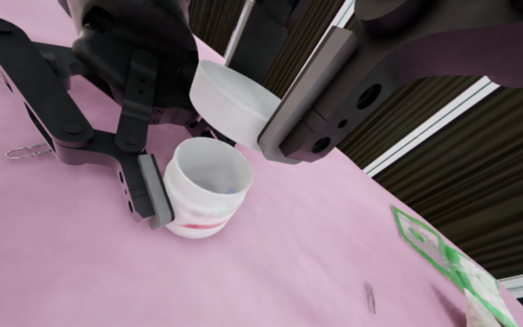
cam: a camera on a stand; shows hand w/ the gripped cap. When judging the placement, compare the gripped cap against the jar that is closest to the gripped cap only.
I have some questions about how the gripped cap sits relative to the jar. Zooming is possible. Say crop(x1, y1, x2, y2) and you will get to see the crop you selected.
crop(150, 70, 330, 250)
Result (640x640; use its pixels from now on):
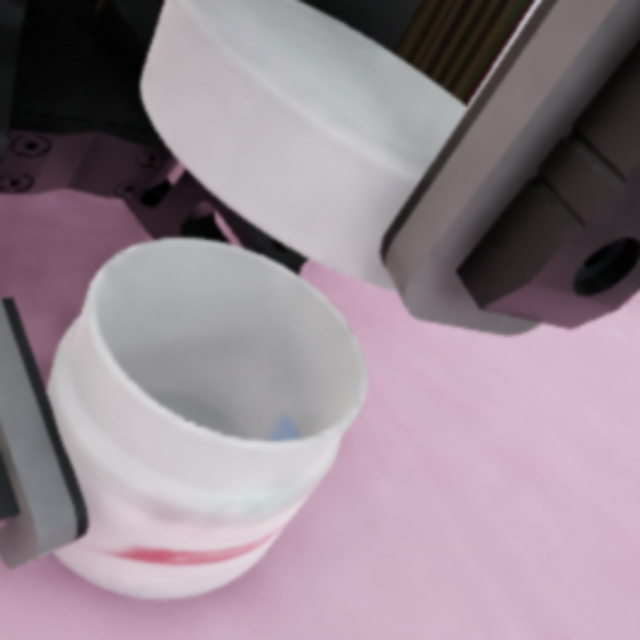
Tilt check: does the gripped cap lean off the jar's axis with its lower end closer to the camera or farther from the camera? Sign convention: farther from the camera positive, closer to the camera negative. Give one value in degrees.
-1
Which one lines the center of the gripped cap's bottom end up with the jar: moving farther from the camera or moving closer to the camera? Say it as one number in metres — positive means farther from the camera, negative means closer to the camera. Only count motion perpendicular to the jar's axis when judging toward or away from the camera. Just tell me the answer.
-0.0049
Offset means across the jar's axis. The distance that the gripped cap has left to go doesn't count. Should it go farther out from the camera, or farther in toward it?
Farther in toward the camera, 4.9 mm.
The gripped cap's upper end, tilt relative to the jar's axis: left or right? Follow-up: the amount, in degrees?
0 degrees
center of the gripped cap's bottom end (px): (343, 173)
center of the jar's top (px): (246, 327)
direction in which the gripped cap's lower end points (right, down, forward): [-0.51, 0.69, 0.52]
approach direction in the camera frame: [-0.50, 0.68, 0.53]
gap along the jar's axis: 0.0294 m
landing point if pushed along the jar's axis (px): (266, 316)
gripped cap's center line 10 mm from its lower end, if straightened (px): (376, 110)
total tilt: 1 degree
